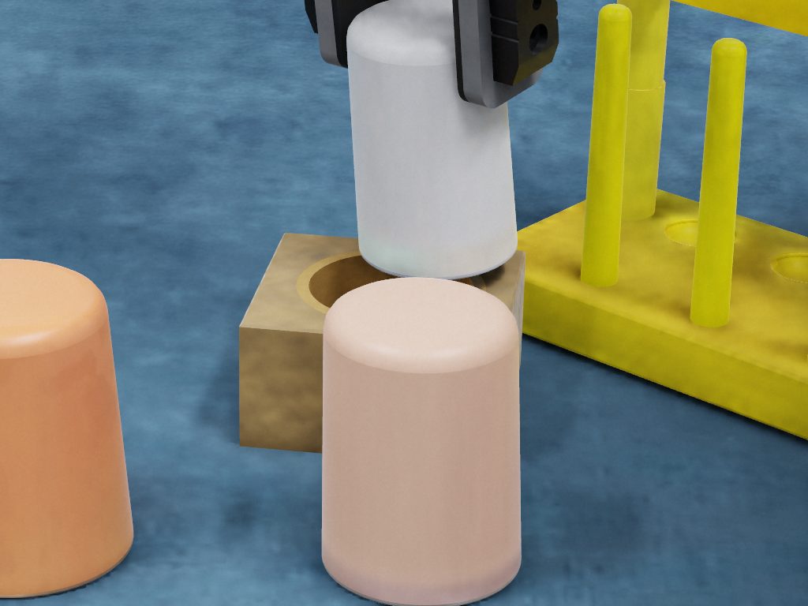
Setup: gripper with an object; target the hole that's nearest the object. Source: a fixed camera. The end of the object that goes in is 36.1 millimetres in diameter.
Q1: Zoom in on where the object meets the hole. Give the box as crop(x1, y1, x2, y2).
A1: crop(80, 0, 580, 500)
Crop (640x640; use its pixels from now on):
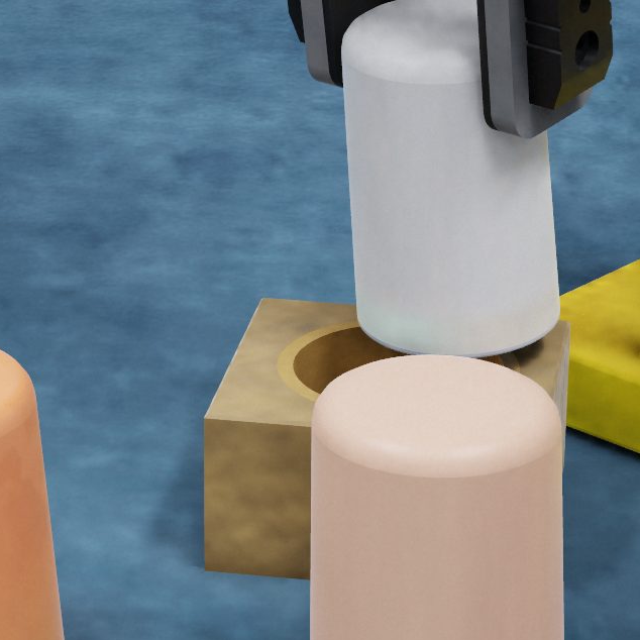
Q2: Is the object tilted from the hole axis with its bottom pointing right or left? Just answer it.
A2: right
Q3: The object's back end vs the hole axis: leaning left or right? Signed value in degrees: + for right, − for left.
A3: -3
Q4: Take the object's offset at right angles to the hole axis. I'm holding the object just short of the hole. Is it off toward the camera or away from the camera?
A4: It's off away from the camera.
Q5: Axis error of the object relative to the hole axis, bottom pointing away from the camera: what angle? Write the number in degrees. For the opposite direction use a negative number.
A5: 3
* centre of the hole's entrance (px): (398, 365)
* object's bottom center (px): (458, 314)
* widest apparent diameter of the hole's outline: 210 px
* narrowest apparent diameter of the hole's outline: 85 px
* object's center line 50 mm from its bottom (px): (451, 49)
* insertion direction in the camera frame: [-0.02, 0.91, 0.41]
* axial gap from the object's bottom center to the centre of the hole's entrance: 5.5 mm
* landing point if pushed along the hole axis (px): (457, 342)
